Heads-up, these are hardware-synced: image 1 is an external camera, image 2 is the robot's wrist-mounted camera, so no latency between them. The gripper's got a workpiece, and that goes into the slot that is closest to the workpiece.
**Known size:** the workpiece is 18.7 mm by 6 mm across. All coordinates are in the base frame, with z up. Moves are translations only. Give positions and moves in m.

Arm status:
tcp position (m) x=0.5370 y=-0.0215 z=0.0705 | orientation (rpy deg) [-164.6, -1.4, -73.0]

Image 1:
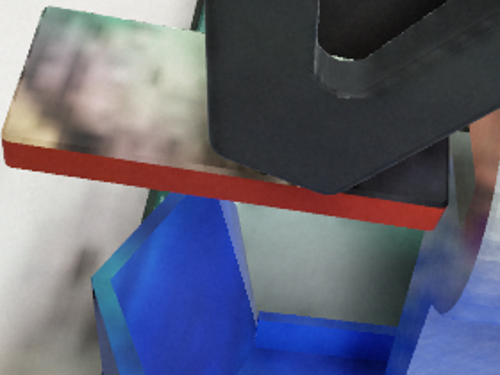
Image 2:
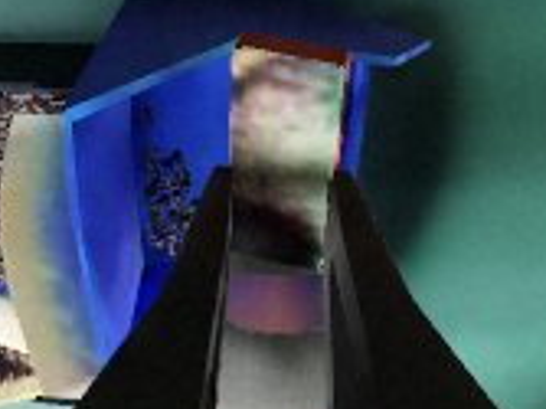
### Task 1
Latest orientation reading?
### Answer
[-164.6, -1.4, -73.0]
